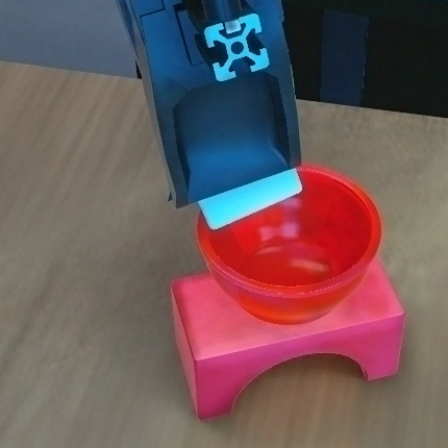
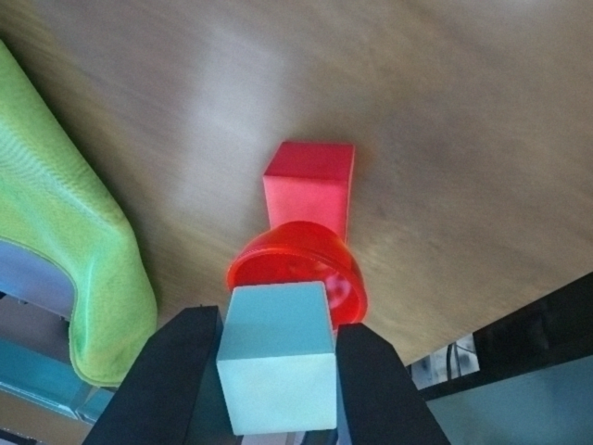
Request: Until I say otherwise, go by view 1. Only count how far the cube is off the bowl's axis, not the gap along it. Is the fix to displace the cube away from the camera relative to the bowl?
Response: Yes

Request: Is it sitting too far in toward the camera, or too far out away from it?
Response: Too far in toward the camera

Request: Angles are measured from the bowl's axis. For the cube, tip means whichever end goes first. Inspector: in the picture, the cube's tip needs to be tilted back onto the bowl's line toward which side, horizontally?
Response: Left

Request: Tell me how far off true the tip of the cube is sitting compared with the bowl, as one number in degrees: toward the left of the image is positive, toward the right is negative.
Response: -19°

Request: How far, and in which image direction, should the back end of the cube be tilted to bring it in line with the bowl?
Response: 19° to the right

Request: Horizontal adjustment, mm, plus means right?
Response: 11 mm

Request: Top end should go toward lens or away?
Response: toward
